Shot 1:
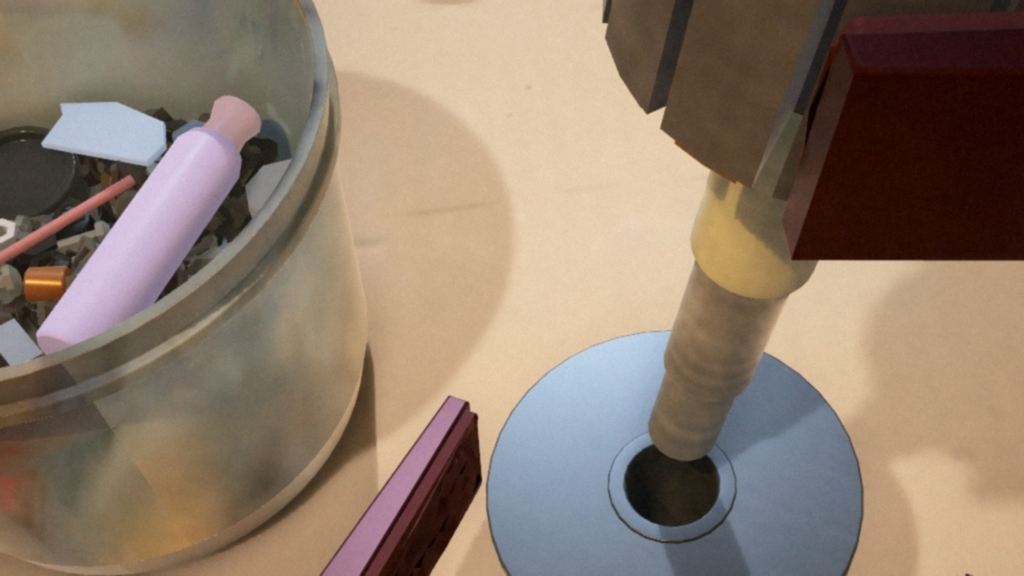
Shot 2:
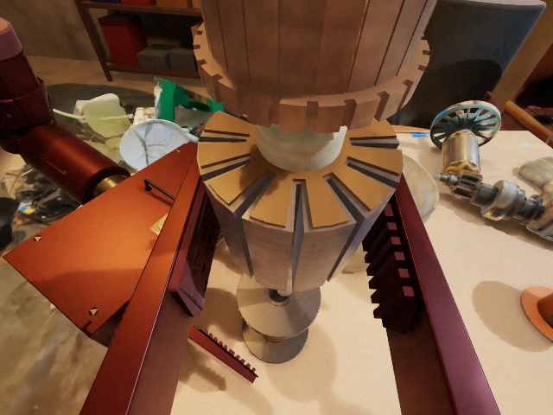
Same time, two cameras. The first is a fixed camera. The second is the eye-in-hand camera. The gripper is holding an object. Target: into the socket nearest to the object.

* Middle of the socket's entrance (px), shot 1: (671, 483)
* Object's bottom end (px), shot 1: (681, 433)
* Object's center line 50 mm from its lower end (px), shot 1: (763, 220)
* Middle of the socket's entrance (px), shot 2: (279, 291)
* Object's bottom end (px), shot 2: (284, 288)
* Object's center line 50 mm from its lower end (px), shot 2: (287, 258)
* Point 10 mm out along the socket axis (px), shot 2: (279, 284)
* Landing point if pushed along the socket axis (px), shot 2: (283, 294)
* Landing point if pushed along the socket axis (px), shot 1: (681, 463)
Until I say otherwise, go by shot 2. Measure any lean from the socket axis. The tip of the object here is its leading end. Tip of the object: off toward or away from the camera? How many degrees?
Away, 10.8°
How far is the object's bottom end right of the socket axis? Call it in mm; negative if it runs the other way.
3
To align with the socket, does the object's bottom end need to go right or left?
Left
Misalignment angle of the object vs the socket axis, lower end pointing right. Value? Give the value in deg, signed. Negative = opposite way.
0.8
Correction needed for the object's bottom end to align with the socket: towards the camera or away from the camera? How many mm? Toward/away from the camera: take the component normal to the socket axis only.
Away, 2 mm
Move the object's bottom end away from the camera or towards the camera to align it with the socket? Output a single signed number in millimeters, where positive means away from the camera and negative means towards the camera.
2
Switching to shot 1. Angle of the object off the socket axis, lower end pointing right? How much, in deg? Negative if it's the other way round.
-10.8
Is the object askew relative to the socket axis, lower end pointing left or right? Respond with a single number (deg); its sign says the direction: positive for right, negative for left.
-10.8
